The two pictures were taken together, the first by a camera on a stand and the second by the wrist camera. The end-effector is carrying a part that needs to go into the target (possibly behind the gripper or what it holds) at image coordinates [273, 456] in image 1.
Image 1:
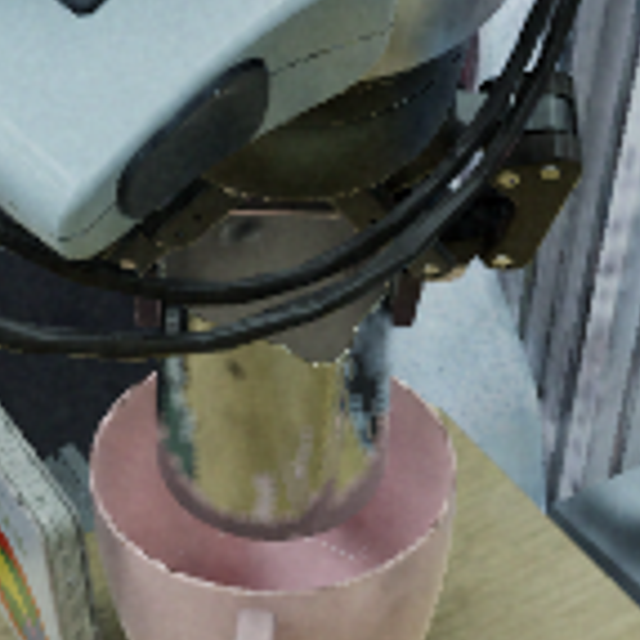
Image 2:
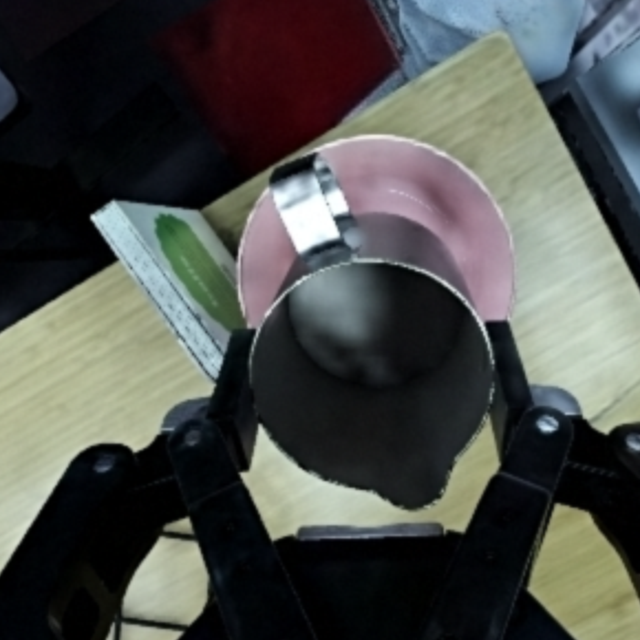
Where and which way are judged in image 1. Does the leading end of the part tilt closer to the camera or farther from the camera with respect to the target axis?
Farther
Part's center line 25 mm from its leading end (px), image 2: (375, 321)
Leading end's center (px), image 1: (272, 446)
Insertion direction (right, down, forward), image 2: [0.01, -0.14, 0.99]
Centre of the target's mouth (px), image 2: (377, 279)
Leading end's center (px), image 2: (375, 304)
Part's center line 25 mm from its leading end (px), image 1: (273, 394)
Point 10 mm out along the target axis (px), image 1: (273, 434)
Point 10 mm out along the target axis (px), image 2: (376, 281)
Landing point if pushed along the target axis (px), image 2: (376, 300)
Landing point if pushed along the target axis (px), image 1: (272, 475)

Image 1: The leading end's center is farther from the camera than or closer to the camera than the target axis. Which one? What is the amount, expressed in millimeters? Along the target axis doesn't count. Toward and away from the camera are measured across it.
9 mm closer

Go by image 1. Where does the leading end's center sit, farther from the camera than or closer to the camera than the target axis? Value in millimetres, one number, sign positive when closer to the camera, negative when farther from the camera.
9
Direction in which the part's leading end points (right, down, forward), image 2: [-0.01, -0.28, 0.96]

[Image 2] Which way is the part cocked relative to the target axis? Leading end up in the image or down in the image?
Up
